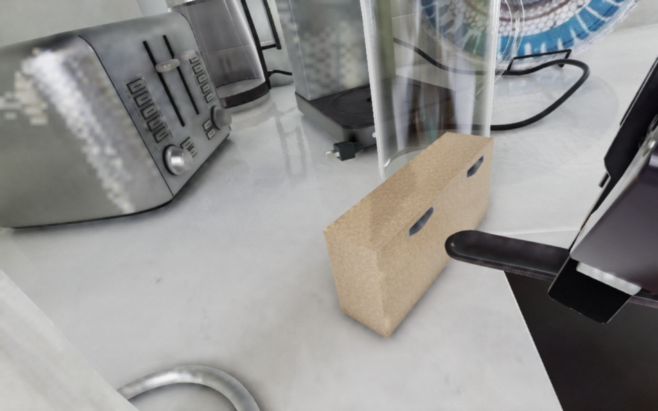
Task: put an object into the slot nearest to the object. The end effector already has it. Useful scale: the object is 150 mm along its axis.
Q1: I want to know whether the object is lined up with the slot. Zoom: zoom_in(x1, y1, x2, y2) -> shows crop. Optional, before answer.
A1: zoom_in(378, 110, 658, 390)
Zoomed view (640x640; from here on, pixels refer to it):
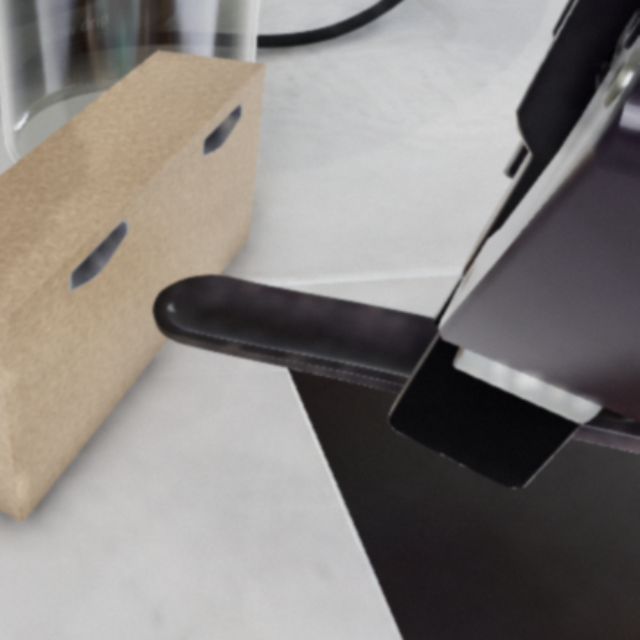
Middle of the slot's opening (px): (100, 257)
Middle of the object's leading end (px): (158, 298)
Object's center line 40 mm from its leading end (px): (343, 343)
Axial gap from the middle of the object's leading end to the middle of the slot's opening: 0.0213 m
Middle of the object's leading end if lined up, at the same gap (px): (177, 282)
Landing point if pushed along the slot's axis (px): (80, 271)
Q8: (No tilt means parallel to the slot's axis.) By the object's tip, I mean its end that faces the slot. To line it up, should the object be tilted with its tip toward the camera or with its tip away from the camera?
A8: Tilt it 3° with its tip toward the camera.
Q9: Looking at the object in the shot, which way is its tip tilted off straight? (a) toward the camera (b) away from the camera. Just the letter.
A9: b
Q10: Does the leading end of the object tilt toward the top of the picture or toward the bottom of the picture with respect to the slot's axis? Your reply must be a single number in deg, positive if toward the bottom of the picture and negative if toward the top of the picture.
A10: 5
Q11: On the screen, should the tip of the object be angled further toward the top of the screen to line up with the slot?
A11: Yes
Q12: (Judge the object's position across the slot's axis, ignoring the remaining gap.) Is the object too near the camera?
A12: Yes
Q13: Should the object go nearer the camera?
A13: No
